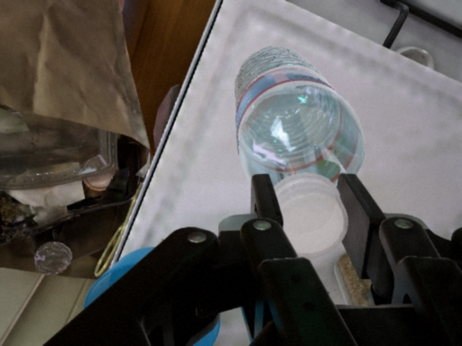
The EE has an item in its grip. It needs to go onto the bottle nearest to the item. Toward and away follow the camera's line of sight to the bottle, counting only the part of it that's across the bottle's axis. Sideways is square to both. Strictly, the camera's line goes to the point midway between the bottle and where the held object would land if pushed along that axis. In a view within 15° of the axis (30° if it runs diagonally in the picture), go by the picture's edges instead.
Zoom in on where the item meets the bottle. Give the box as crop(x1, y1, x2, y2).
crop(250, 80, 450, 280)
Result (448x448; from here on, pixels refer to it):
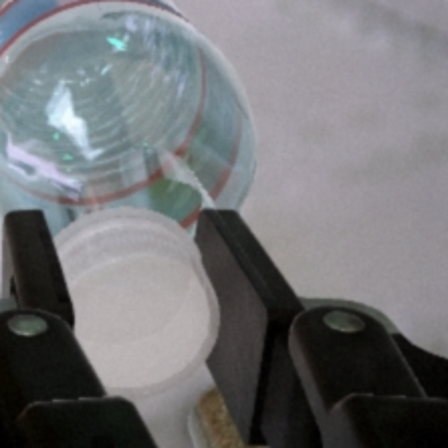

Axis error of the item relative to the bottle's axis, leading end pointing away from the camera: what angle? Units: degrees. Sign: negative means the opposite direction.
-2

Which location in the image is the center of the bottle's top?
x=156, y=241

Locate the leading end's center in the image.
x=118, y=283

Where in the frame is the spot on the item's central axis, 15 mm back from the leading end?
x=135, y=331

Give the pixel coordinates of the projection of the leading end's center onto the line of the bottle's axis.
x=175, y=282

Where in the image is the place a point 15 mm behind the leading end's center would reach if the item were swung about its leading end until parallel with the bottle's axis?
x=134, y=328

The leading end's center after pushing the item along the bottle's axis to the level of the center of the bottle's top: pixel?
x=104, y=242
